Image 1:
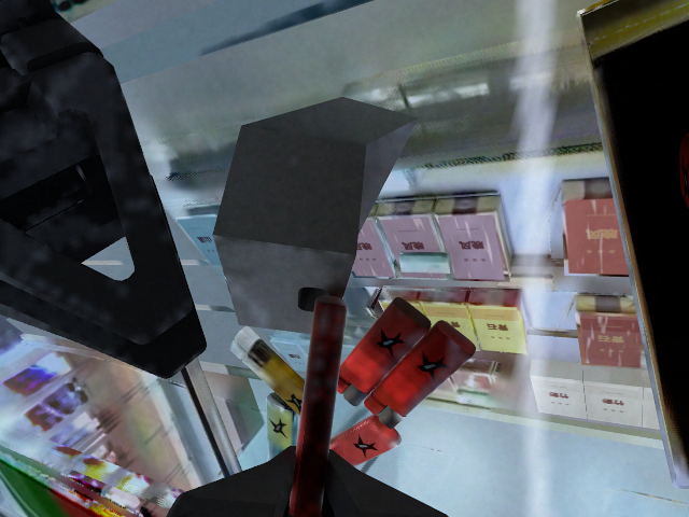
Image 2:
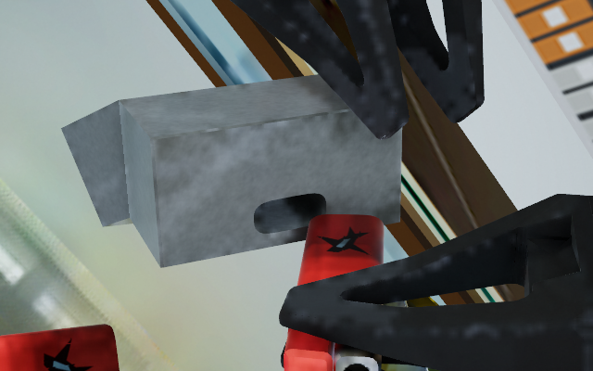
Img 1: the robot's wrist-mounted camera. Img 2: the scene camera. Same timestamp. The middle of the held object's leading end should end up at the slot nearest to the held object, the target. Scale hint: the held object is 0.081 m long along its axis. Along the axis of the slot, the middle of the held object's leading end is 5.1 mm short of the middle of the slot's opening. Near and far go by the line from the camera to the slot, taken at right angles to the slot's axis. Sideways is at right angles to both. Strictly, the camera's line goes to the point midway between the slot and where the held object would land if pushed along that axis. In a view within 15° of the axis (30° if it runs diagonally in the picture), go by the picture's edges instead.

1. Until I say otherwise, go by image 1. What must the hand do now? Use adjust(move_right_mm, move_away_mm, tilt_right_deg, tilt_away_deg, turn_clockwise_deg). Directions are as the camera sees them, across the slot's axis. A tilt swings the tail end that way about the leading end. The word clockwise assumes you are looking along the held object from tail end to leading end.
adjust(-6.1, 16.4, 0, -27, 0)
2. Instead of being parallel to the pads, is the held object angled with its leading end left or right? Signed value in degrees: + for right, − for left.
+1
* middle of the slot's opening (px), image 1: [313, 300]
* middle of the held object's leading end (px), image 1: [331, 299]
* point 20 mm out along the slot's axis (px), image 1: [305, 355]
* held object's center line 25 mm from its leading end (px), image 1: [321, 375]
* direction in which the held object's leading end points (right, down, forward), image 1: [0.13, -0.99, -0.01]
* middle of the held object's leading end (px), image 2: [346, 227]
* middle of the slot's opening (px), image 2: [290, 213]
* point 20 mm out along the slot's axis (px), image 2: [316, 238]
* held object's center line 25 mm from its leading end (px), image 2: [342, 263]
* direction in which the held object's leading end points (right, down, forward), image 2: [0.09, -0.38, 0.92]
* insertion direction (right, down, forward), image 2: [-0.38, -0.34, 0.86]
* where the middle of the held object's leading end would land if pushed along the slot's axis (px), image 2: [339, 221]
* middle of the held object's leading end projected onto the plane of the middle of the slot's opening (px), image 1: [333, 284]
